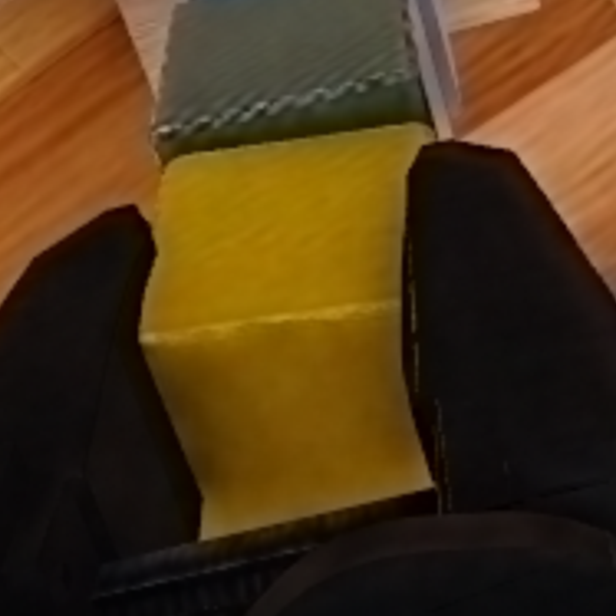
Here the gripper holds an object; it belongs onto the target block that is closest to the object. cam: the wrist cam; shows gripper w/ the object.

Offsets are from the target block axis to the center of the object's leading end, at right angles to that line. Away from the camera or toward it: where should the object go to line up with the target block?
Toward it

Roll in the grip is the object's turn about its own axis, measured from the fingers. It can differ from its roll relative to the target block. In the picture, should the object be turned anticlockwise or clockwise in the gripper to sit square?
anticlockwise

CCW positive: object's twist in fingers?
-6.3°

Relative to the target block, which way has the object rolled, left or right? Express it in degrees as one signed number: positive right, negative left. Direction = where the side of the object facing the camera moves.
6.5

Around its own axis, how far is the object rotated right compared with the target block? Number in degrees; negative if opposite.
6.5

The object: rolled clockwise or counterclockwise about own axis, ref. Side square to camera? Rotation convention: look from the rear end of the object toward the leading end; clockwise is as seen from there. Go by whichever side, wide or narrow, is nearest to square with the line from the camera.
Counterclockwise

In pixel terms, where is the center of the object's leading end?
x=320, y=245

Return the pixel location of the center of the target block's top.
x=319, y=211

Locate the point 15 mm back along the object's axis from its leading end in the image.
x=317, y=339

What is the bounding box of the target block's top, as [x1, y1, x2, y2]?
[143, 66, 481, 344]

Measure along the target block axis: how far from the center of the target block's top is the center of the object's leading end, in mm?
1 mm

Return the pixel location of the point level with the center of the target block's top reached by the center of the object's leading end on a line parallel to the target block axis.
x=319, y=238
